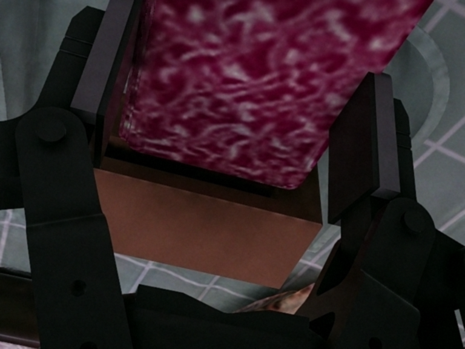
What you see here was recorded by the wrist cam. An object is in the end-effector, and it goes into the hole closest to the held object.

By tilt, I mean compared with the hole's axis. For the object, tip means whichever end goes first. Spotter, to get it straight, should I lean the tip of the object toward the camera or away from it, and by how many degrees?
Toward the camera, 6.4°
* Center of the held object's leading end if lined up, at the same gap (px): x=189, y=155
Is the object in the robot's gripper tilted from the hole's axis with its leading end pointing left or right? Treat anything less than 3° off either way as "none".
none
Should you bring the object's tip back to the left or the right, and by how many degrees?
The right, 1.7°
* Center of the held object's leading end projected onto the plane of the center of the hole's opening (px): x=208, y=174
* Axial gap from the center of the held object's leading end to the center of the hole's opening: 5.2 mm
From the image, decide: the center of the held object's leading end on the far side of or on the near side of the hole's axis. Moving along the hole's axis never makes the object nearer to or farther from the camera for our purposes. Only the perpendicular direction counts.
Near side
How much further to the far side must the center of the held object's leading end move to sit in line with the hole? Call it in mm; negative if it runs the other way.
+0.9
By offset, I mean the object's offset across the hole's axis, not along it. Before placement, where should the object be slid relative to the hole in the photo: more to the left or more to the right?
It should be slid more to the left.
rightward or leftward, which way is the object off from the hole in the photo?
rightward
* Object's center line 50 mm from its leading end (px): x=262, y=44
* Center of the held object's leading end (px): x=211, y=164
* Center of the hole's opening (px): x=186, y=165
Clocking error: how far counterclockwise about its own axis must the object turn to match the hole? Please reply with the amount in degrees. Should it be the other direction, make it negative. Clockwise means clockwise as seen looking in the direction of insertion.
-1.7
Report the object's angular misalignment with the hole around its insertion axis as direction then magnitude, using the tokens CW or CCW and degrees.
CCW 1.7
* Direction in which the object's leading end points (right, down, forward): [-0.29, 0.58, 0.76]
